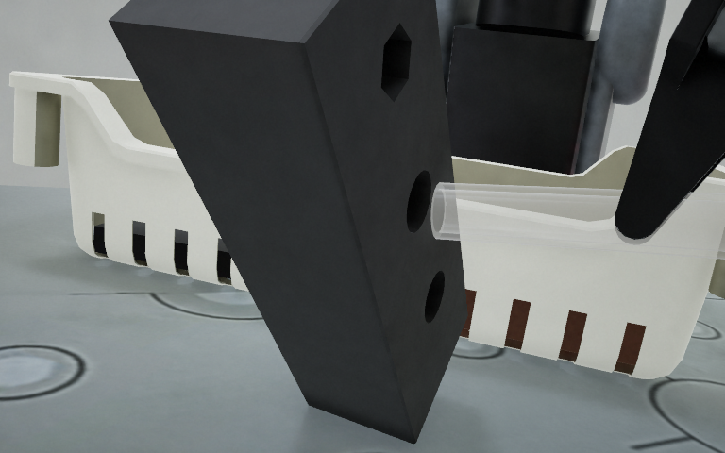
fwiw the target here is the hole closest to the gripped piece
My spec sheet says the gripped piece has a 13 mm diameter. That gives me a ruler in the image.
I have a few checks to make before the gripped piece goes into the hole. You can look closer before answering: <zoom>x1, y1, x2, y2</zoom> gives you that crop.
<zoom>310, 80, 610, 380</zoom>
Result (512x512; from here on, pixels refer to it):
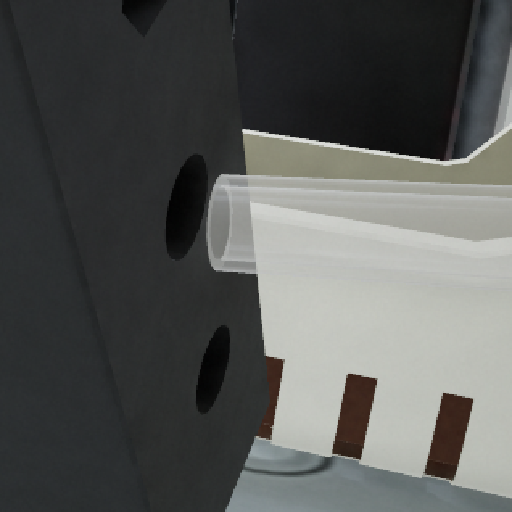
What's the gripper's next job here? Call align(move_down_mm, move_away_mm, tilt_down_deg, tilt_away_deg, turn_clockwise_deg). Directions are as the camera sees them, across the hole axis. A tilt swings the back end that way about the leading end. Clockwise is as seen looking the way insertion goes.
align(-1.1, -9.4, 9, -2, 0)
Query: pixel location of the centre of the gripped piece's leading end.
(220, 223)
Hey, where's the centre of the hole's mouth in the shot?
(187, 207)
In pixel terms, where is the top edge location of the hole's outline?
(198, 153)
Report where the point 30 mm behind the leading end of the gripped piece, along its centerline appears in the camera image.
(454, 235)
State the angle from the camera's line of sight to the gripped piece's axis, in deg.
75°
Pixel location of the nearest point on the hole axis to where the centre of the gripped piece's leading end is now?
(200, 210)
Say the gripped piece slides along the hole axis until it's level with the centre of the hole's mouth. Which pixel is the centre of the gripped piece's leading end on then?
(207, 220)
